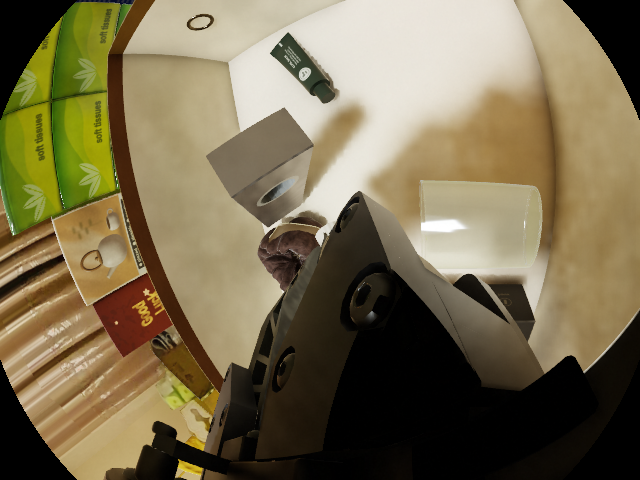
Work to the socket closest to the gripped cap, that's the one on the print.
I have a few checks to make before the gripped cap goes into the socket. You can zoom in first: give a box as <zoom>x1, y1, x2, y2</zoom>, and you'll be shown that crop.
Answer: <zoom>220, 130, 360, 270</zoom>
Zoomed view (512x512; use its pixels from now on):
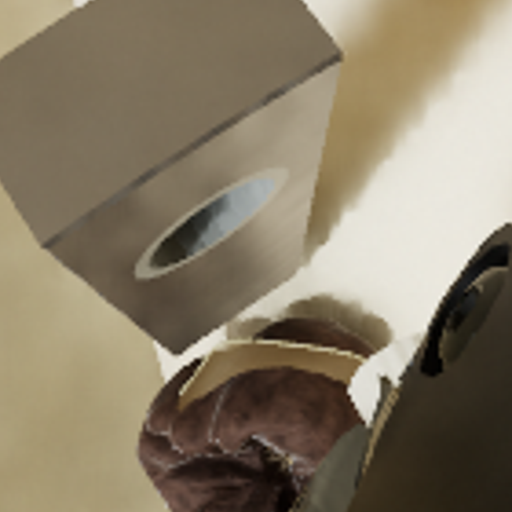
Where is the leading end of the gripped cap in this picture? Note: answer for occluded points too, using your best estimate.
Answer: [405, 366]
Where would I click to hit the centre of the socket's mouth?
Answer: [212, 224]
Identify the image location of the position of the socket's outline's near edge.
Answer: [198, 210]
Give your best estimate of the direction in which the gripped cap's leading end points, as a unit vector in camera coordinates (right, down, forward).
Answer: [-0.41, -0.82, 0.39]
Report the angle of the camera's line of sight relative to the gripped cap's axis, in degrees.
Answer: 66°
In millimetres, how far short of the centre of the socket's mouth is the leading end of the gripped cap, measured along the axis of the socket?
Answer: 27.9 mm
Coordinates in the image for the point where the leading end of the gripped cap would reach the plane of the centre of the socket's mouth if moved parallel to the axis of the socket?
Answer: [276, 183]
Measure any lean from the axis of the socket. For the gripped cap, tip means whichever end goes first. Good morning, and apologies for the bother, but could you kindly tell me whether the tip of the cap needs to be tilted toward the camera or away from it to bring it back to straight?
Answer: Toward
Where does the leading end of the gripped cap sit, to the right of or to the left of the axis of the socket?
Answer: Right
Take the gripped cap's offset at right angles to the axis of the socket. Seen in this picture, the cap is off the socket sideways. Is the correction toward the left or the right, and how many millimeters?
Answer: Toward the left, 9.4 mm
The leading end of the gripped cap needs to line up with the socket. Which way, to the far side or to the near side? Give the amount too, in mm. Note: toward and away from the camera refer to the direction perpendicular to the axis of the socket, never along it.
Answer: Near side, 2.0 mm
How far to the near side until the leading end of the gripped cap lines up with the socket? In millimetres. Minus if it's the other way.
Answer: 2.0
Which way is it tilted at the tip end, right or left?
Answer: right
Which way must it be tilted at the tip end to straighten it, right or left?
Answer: left
